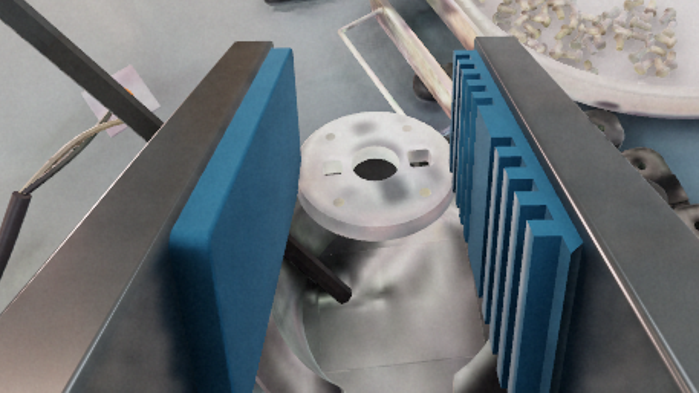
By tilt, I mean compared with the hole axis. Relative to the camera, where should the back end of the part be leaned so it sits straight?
Toward the camera
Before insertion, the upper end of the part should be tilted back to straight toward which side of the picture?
Left
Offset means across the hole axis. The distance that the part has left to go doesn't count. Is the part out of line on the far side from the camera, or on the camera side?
On the far side from the camera, 12.0 mm.
